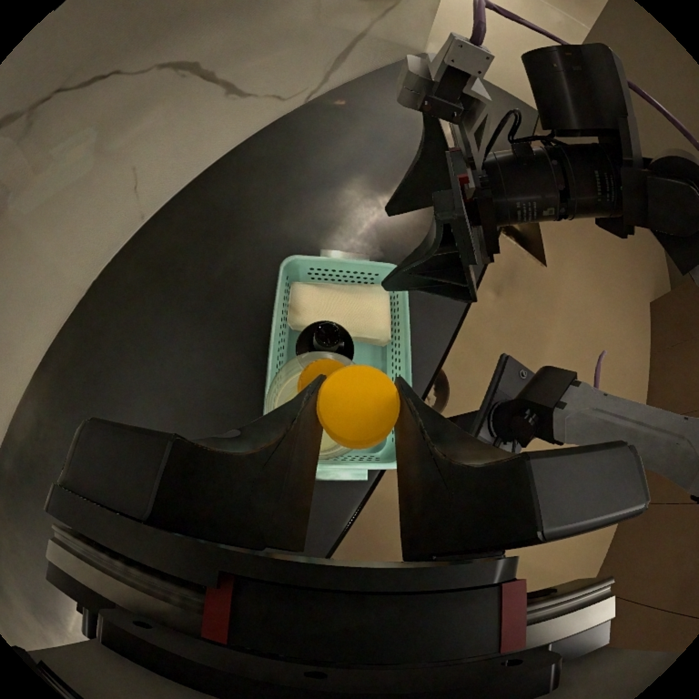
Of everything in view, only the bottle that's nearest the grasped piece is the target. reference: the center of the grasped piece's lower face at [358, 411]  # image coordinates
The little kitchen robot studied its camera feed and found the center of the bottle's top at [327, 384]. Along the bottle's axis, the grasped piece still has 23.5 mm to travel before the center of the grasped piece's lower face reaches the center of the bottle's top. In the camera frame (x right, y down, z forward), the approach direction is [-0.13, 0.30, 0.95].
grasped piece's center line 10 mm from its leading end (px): [358, 405]
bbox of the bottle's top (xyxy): [300, 358, 353, 410]
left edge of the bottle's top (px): [300, 383]
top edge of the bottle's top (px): [327, 358]
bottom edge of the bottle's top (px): [327, 410]
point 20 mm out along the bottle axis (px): [330, 375]
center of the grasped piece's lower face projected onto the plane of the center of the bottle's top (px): [350, 416]
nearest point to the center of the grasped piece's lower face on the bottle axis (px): [330, 373]
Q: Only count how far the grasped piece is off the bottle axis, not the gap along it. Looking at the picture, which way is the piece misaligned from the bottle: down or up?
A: Down
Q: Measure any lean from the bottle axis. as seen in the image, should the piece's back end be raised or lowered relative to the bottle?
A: it should be lowered.
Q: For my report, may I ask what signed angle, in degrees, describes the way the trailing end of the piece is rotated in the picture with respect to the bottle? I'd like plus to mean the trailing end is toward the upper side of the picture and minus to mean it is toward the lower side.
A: +8°
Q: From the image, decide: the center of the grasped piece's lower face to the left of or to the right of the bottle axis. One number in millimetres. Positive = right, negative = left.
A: +12
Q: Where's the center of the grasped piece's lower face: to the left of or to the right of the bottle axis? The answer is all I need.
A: right
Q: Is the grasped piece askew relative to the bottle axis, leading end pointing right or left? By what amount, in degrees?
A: 10° right
